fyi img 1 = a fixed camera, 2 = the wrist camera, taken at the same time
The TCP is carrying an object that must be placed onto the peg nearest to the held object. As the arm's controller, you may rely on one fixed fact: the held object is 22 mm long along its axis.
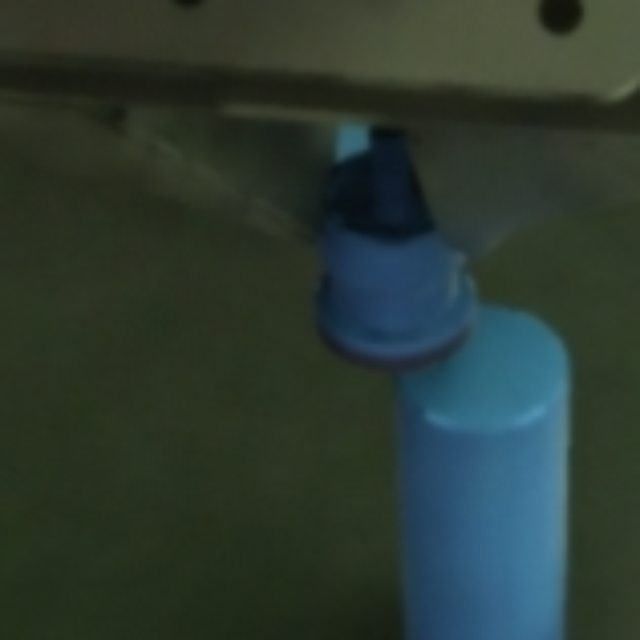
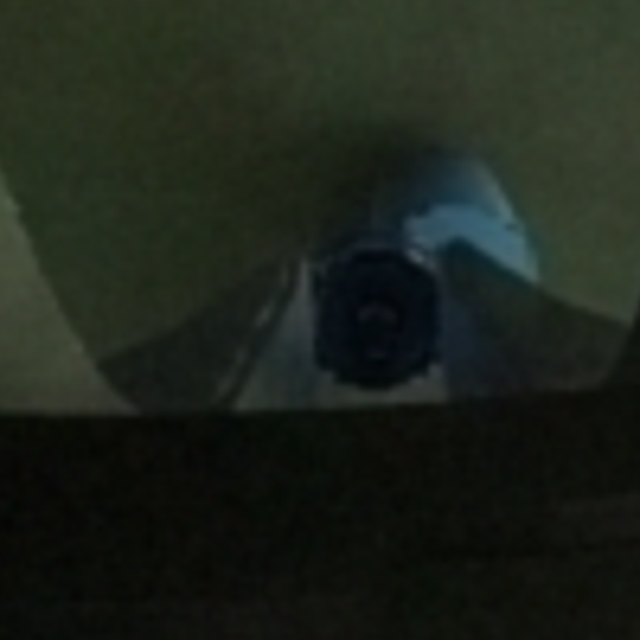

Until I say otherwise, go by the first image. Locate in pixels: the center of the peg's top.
(481, 363)
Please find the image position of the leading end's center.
(395, 320)
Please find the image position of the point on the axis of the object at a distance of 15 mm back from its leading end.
(391, 192)
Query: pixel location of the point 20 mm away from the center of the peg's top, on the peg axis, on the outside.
(479, 202)
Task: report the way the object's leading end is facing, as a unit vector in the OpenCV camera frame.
[-0.04, 0.72, 0.69]
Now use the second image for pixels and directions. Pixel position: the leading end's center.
(376, 297)
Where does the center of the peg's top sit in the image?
(455, 282)
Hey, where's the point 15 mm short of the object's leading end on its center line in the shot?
(376, 322)
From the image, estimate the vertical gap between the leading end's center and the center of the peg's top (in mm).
4.7
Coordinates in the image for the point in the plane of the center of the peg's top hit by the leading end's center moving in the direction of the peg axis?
(375, 287)
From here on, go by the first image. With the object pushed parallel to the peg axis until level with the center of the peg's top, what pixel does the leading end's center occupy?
(397, 356)
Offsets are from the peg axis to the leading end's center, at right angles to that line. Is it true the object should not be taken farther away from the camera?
Yes
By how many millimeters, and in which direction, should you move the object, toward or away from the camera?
1.1 mm toward the camera
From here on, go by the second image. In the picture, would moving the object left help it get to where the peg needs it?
No
